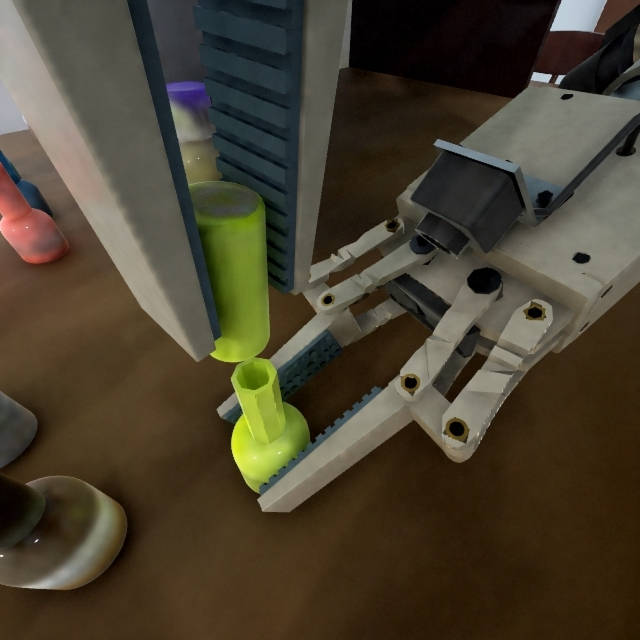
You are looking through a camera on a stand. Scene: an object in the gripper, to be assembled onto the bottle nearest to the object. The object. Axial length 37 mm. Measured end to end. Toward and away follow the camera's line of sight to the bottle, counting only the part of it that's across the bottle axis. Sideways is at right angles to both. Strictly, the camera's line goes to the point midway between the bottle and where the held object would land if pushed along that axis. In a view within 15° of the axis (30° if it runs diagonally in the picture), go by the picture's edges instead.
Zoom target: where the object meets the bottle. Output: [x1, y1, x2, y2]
[100, 150, 350, 400]
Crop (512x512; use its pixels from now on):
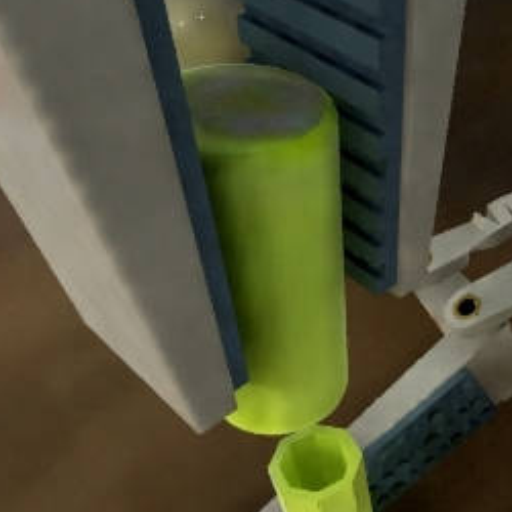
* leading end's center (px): (280, 382)
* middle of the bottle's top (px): (315, 461)
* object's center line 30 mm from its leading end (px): (245, 174)
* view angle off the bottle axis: 35°
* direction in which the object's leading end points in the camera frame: [-0.08, 0.68, 0.73]
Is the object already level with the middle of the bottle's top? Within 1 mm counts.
no
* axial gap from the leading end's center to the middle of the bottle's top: 14.2 mm
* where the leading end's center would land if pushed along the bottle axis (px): (299, 447)
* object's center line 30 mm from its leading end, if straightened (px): (218, 172)
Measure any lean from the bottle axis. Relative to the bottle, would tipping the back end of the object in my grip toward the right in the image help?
No
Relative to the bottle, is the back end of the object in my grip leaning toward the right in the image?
Yes
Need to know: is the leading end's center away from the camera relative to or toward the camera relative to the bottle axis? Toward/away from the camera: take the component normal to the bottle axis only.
away
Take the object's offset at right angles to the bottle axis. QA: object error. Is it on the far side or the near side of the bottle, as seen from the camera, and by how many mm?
Far side, 3.0 mm
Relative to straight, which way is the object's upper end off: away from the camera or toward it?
Its upper end is off toward the camera.
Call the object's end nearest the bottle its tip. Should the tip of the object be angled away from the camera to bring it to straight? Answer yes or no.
no
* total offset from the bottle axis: 3.4 mm
